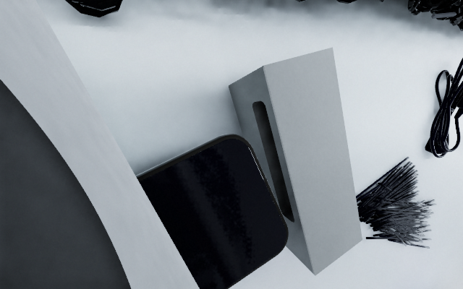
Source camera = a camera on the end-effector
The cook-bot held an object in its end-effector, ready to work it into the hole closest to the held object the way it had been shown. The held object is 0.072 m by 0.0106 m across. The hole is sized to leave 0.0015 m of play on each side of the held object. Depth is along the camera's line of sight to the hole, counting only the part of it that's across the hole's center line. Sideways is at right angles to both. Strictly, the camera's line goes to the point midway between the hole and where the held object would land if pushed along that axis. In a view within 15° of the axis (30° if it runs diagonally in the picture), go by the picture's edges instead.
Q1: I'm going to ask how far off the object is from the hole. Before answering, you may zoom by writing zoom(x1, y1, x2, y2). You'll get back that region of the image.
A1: zoom(70, 9, 350, 289)
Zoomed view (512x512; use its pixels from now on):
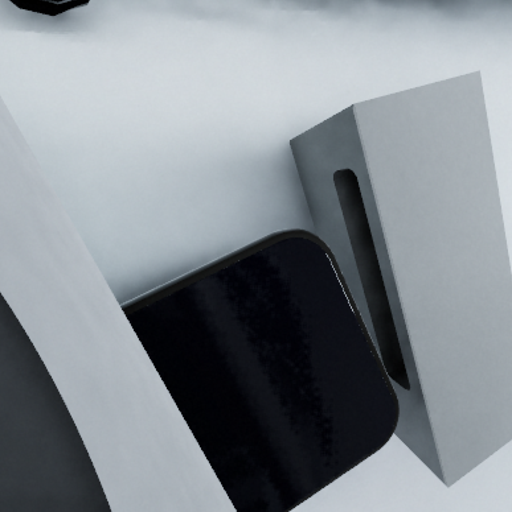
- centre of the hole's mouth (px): [372, 285]
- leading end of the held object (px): [361, 322]
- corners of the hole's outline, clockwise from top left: [331, 171], [354, 166], [412, 394], [386, 374]
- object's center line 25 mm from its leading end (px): [288, 364]
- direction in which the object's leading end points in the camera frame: [0.88, -0.44, 0.20]
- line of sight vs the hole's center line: 63 deg
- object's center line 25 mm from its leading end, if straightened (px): [287, 359]
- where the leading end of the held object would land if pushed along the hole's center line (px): [386, 309]
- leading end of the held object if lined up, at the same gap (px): [348, 297]
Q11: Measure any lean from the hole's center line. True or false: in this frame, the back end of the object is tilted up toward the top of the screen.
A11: False
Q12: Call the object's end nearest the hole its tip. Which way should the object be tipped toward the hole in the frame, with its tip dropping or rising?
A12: dropping
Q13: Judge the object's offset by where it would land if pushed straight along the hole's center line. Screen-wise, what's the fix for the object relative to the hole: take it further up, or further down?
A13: Take it further up on the screen.
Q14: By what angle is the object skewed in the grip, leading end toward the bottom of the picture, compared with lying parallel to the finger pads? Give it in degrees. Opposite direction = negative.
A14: 0
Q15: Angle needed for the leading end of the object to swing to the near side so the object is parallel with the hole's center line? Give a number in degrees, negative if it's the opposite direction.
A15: -6
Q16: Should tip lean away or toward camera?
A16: away
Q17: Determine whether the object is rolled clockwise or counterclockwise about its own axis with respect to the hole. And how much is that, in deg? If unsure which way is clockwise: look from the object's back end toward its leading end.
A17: 7 deg counterclockwise
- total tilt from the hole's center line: 7 deg
